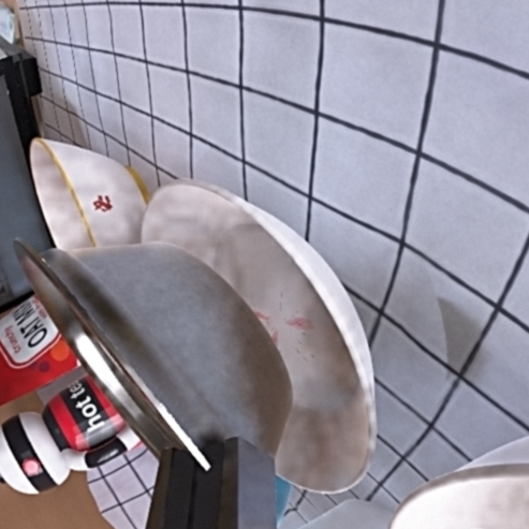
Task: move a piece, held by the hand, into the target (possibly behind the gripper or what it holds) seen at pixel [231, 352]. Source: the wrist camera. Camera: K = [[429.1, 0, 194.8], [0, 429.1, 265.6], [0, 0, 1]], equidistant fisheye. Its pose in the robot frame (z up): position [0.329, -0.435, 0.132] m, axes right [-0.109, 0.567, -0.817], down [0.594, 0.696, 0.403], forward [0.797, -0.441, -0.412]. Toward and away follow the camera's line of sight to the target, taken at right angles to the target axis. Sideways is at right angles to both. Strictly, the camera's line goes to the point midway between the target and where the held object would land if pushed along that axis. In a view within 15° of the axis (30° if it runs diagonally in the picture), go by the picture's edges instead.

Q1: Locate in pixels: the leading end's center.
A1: [214, 332]

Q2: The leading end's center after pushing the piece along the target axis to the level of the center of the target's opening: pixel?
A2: [234, 320]

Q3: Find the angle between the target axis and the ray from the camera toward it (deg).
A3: 67.0 deg

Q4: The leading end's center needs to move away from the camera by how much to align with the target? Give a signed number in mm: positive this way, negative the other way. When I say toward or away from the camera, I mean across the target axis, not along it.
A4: 23.8

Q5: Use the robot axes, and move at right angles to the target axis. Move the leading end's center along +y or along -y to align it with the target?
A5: +y

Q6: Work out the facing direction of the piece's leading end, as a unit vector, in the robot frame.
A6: [-0.09, -0.12, -0.99]

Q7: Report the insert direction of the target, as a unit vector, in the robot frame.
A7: [0.00, 0.00, -1.00]

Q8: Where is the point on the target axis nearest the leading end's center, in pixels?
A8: [213, 363]

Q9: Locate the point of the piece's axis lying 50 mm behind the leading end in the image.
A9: [131, 397]

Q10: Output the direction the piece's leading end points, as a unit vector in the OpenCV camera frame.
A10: [0.75, -0.54, 0.39]

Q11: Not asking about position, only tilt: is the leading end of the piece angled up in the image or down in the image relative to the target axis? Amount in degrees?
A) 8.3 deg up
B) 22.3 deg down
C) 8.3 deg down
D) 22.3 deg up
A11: A

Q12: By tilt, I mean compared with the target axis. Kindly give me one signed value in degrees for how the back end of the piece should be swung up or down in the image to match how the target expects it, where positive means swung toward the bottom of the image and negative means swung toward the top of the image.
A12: -8.3°

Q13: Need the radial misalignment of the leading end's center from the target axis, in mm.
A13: 27.1 mm
